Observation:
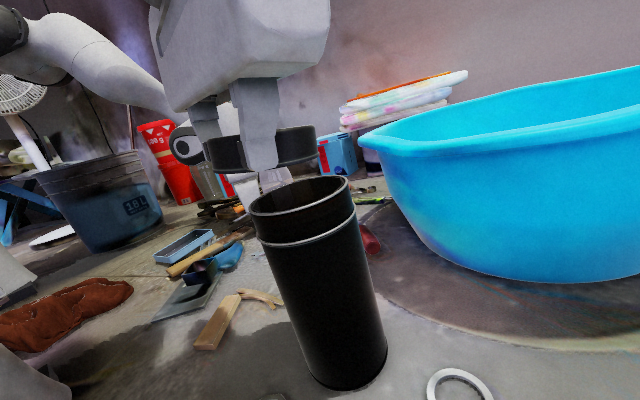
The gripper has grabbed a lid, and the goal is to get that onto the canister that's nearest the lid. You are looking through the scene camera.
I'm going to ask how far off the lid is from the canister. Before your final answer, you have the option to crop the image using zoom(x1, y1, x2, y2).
zoom(170, 50, 420, 300)
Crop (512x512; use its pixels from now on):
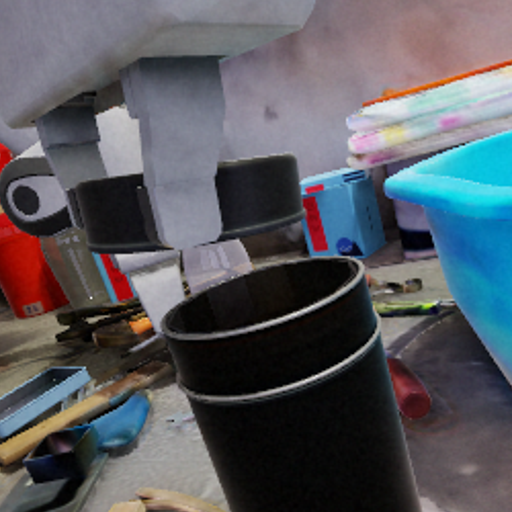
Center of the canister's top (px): (261, 289)
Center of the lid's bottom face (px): (200, 229)
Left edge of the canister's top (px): (158, 322)
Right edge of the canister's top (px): (360, 259)
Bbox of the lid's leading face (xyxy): [88, 211, 306, 254]
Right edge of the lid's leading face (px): (304, 213)
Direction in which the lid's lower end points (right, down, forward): [0.13, 0.95, 0.29]
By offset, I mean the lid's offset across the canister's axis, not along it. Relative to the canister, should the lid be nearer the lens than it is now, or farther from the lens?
Nearer
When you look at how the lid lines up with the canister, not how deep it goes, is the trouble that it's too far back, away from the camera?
Yes
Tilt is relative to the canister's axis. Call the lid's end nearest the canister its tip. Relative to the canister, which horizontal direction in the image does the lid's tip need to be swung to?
Right
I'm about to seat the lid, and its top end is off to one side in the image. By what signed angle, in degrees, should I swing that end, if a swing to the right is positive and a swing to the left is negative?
-8°
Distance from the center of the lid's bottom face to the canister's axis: 20.4 mm
